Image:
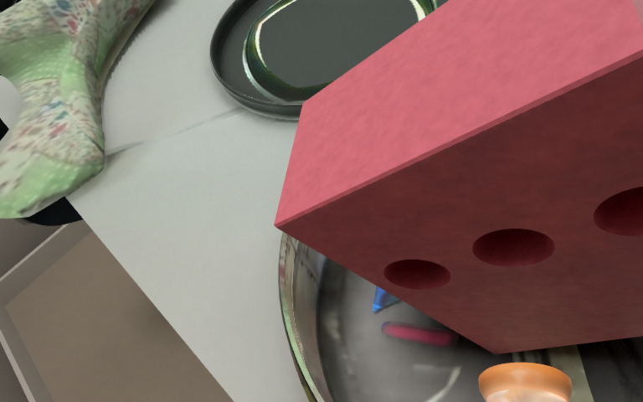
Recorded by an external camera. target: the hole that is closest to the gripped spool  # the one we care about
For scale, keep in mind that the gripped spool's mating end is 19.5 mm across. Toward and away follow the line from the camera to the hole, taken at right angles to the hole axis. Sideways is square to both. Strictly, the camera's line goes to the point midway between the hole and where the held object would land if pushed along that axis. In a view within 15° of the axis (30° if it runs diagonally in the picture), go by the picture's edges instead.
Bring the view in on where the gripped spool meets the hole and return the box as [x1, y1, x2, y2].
[390, 160, 620, 390]
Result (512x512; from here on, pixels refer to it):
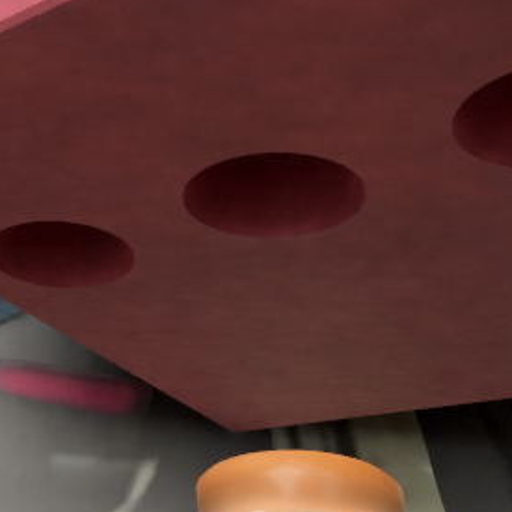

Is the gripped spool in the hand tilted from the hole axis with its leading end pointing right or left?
Left

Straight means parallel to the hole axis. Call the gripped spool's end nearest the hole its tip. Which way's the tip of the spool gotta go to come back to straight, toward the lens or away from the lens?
Toward

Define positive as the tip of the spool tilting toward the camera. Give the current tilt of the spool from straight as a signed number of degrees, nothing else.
-6

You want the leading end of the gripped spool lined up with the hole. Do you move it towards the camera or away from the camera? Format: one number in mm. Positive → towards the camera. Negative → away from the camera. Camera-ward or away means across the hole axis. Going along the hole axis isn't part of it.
1.9

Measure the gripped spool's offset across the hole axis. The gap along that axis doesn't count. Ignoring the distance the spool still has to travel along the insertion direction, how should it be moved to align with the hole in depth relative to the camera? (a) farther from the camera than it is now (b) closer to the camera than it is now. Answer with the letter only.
b
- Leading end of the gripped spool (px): (295, 486)
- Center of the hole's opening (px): (272, 197)
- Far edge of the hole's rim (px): (275, 237)
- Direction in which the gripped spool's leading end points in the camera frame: [0.15, -0.76, 0.64]
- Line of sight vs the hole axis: 61°
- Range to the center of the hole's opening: 13.7 cm
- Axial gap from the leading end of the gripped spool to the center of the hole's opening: 32.9 mm
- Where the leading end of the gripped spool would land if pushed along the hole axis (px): (272, 205)
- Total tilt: 6°
